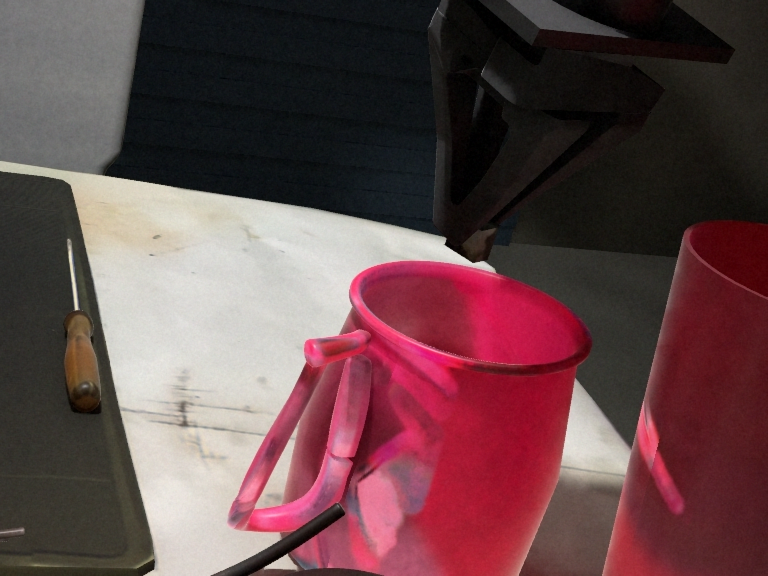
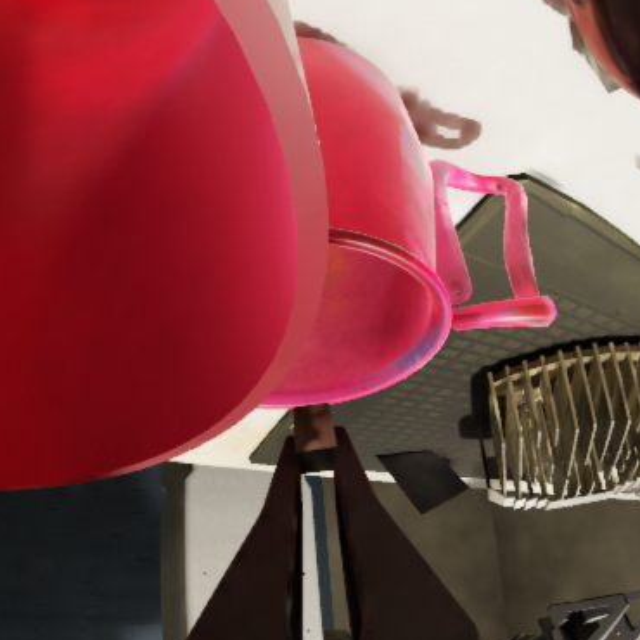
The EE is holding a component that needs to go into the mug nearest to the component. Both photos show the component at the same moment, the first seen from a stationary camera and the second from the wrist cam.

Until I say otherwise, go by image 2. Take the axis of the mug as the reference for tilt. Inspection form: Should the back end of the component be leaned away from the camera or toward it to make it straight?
The back end should be leaned 4° away from the camera.
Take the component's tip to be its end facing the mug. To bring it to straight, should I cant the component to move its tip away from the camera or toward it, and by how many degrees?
Tip toward the camera, 4°
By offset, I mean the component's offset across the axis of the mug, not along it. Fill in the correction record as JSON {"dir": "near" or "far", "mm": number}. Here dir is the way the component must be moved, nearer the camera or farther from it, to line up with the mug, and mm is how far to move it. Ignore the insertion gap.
{"dir": "near", "mm": 5.3}
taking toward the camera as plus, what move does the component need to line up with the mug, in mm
+5.3 mm
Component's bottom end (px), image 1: (467, 251)
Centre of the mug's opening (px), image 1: (471, 311)
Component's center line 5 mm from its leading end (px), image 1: (470, 239)
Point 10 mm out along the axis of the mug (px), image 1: (477, 287)
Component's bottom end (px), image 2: (311, 418)
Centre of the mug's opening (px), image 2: (290, 341)
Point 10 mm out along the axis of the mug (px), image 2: (291, 371)
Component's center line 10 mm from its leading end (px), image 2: (313, 450)
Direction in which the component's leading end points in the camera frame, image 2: [-0.09, -0.92, 0.39]
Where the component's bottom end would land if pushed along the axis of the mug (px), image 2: (307, 349)
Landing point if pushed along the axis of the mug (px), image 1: (452, 306)
